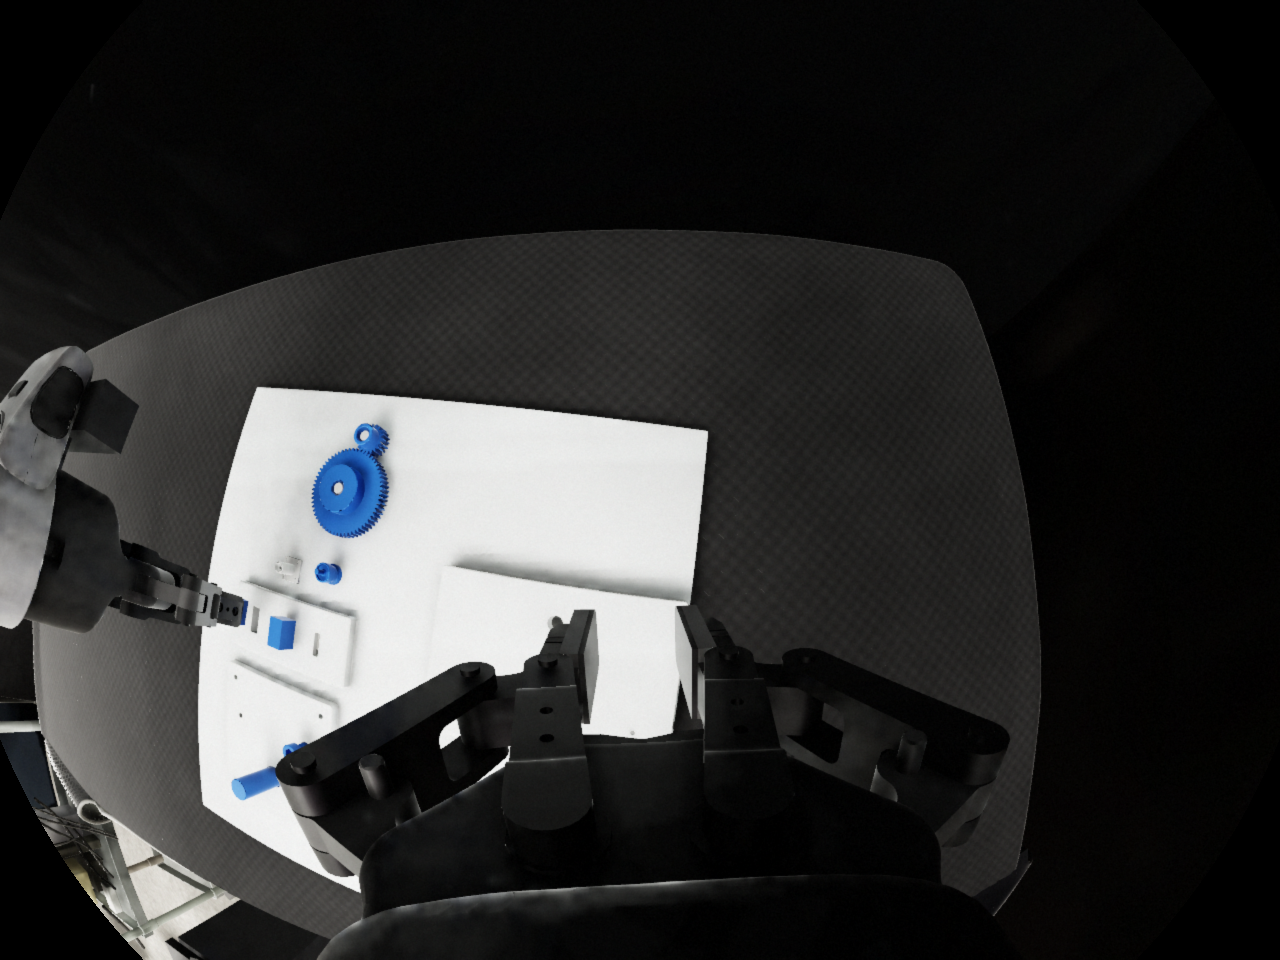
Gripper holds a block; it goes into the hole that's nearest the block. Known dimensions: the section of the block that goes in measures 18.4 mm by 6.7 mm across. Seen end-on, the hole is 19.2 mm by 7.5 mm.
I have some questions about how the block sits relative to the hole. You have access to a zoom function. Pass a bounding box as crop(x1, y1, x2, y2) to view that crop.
crop(180, 560, 280, 660)
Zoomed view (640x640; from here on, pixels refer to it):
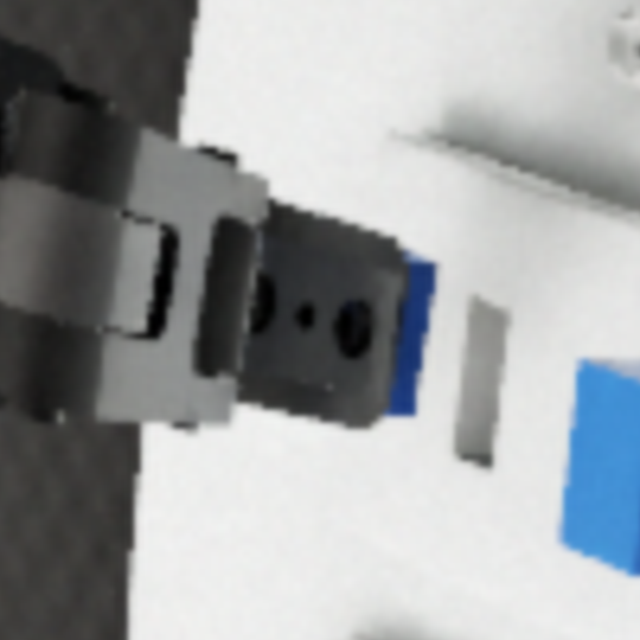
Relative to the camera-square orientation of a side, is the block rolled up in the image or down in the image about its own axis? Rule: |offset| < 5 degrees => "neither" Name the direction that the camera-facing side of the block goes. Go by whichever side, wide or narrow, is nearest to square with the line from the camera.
Down
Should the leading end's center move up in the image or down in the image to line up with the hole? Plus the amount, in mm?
6 mm down
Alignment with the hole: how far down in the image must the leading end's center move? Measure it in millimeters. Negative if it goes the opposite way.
6
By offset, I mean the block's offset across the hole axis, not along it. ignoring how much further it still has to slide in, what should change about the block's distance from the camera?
make it closer
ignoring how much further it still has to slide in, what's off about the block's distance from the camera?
it's too far
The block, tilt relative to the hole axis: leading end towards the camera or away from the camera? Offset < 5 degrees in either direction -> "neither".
neither
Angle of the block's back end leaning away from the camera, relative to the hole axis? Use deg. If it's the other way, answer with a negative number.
-1
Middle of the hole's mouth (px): [479, 383]
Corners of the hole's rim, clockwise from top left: [468, 296], [508, 311], [492, 471], [451, 454]
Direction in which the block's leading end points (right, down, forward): [-0.03, 0.25, 0.97]
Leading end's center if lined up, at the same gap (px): [424, 381]
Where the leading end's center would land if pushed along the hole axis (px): [464, 334]
